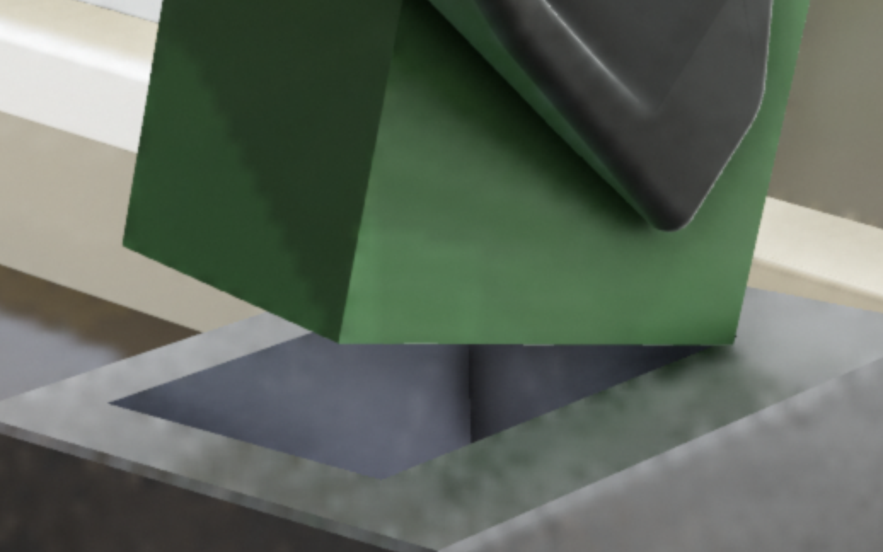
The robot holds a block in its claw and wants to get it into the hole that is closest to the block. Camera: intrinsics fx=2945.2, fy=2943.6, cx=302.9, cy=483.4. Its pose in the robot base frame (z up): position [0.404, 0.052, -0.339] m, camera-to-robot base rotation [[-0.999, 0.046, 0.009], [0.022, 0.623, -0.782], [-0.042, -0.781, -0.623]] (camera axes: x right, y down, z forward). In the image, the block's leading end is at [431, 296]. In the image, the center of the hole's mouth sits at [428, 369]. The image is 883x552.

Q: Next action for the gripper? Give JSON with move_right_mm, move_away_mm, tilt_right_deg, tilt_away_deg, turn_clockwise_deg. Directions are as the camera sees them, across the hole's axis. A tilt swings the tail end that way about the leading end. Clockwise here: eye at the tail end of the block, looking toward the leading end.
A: {"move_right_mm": -0.4, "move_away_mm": 0.1, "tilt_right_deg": -13, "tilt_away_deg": -5, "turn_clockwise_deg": -8}
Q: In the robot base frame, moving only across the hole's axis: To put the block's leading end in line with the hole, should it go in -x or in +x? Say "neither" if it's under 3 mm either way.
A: neither
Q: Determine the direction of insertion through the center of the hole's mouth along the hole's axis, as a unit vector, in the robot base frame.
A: [0.00, 0.32, -0.95]
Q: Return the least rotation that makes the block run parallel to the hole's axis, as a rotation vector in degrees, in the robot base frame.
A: [-5, 12, 4]
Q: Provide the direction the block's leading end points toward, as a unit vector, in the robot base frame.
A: [0.22, 0.39, -0.90]
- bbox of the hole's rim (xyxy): [106, 278, 738, 479]
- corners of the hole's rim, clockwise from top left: [106, 403], [466, 278], [738, 336], [381, 479]
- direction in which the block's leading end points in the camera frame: [-0.18, 0.95, 0.26]
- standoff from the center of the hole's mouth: 5.6 mm
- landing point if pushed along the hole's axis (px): [433, 369]
